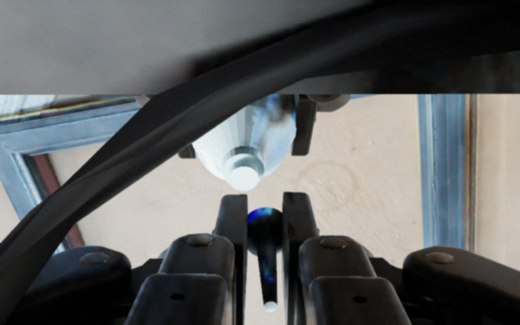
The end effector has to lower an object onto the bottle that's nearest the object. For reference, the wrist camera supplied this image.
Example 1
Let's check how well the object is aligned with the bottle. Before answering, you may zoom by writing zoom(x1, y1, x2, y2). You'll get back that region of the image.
zoom(140, 85, 380, 325)
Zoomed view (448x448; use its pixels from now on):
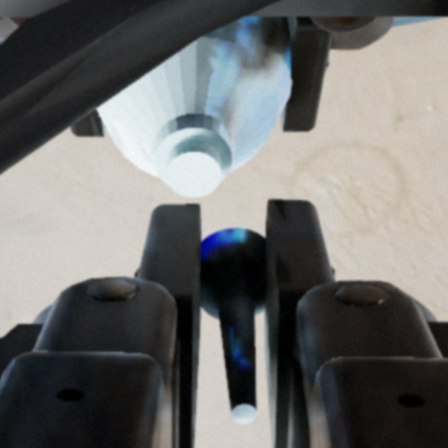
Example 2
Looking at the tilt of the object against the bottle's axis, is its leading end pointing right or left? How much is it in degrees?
0°
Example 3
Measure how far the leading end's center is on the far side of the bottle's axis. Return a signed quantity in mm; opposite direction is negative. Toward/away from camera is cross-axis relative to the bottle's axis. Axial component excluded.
-1.8
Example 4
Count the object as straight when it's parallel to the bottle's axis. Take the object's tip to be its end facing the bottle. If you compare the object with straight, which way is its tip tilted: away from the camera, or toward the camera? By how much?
Away from the camera, 4 degrees
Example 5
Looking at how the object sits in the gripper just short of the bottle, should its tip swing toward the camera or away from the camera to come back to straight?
Its tip should swing 4° toward the camera.
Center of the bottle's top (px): [193, 175]
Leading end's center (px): [233, 267]
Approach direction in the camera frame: [-0.03, -0.52, 0.85]
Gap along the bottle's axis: 27.2 mm
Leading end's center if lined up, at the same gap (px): [196, 278]
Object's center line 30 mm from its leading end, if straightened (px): [244, 422]
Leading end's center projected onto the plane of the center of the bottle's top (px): [226, 164]
